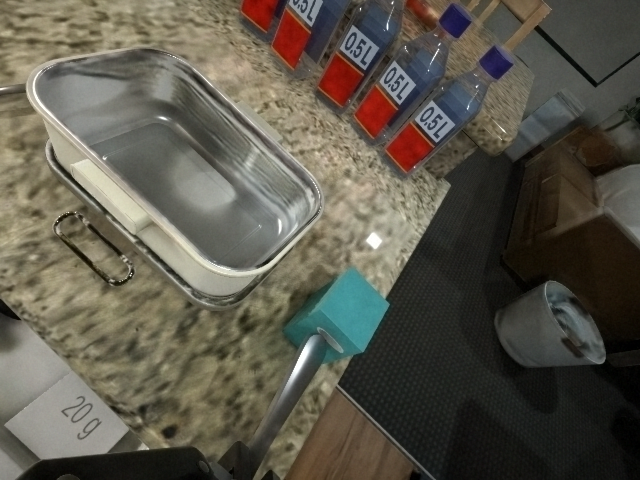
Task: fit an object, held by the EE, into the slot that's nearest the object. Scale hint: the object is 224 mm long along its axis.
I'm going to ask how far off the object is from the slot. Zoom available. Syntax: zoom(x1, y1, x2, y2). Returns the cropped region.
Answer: zoom(230, 280, 380, 430)
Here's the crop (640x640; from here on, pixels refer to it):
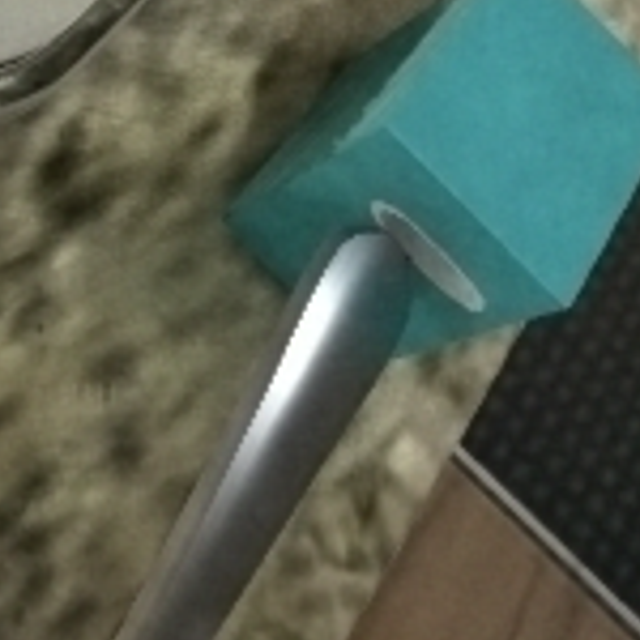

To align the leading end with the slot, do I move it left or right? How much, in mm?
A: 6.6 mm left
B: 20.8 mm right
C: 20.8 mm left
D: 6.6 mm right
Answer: D

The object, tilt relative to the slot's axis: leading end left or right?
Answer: Left

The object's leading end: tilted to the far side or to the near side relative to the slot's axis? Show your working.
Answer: If it were straight, the object would be seen about 62° from end-on
It's seen about 49° from end-on
Its back end leans 62 - 49 = 13° to the near side, so its leading end points to the far side
Answer: Far side
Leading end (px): [390, 238]
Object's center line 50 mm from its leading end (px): [245, 485]
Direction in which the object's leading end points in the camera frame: [0.40, -0.41, 0.82]
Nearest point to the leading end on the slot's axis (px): [423, 262]
